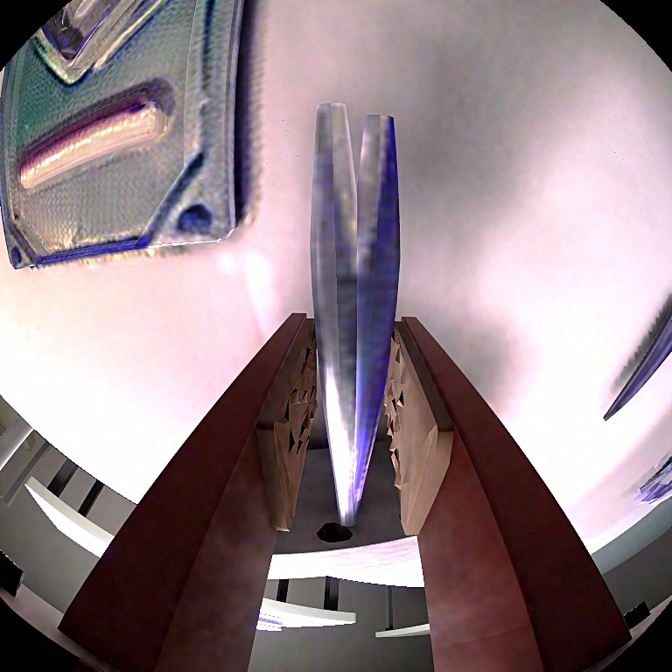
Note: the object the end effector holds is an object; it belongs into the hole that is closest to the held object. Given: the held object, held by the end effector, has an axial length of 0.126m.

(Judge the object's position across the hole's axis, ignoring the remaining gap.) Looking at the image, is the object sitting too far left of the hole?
No
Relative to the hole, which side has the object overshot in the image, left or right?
Right
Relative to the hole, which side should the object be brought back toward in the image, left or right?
Left
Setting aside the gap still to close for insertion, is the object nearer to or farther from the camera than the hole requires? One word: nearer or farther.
farther
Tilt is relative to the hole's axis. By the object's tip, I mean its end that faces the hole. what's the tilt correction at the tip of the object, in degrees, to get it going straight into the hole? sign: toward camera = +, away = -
-4°
